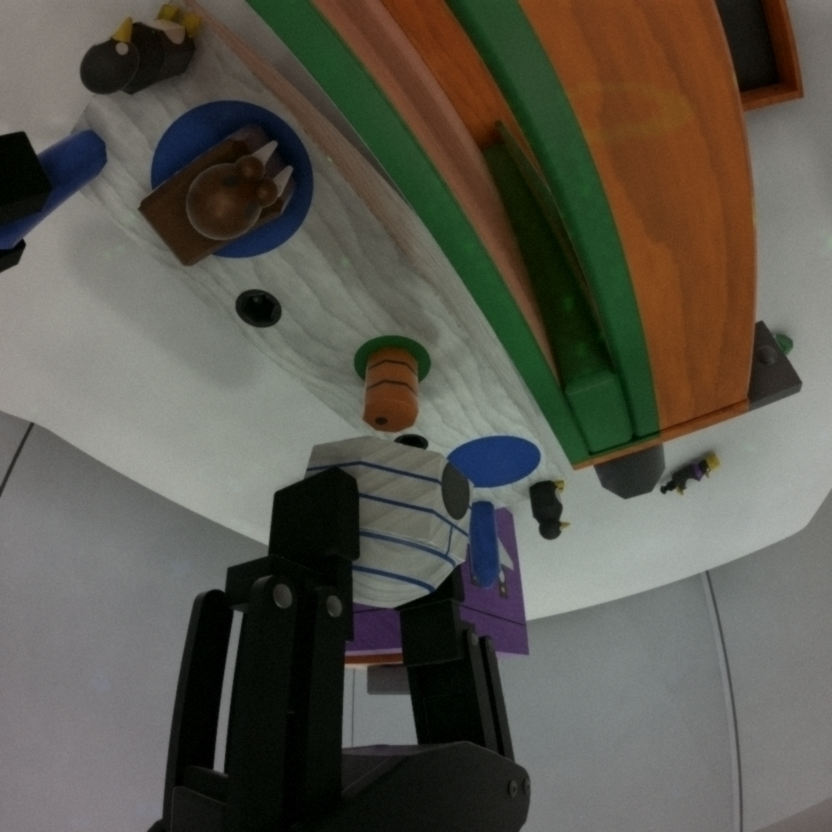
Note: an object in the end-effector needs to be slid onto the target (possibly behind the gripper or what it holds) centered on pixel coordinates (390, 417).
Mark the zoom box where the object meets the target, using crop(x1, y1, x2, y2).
crop(280, 260, 620, 600)
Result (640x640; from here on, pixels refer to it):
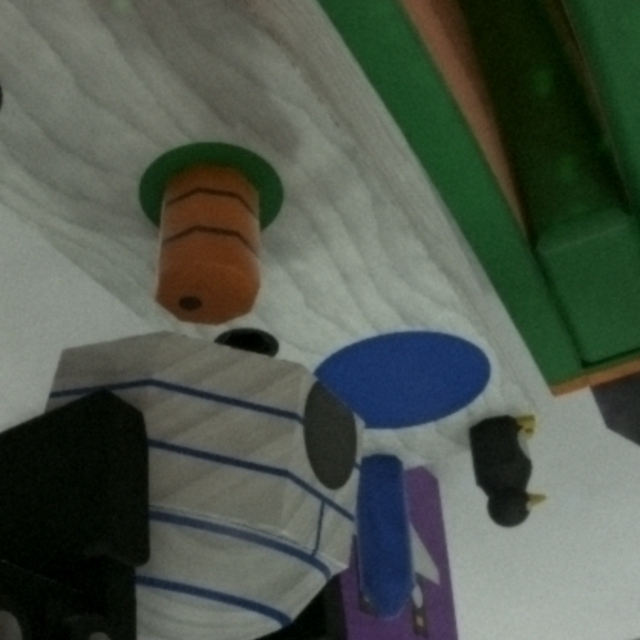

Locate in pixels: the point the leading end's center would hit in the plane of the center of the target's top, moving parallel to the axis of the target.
[208, 282]

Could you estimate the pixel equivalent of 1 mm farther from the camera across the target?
4.2

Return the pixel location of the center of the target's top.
[206, 297]

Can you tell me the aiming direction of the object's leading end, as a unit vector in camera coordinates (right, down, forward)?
[0.15, -0.84, 0.52]

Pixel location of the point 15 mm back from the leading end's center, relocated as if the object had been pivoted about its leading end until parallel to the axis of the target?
[204, 516]

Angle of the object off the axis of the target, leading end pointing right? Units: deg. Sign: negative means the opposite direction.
9

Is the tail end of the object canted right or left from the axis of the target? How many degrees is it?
9° left

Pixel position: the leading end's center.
[205, 409]

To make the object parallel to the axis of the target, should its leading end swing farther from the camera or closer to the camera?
Farther

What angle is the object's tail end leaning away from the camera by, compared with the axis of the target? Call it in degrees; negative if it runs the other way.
7

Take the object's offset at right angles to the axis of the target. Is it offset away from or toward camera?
Toward

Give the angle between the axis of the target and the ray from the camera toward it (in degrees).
52

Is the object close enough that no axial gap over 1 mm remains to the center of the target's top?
No
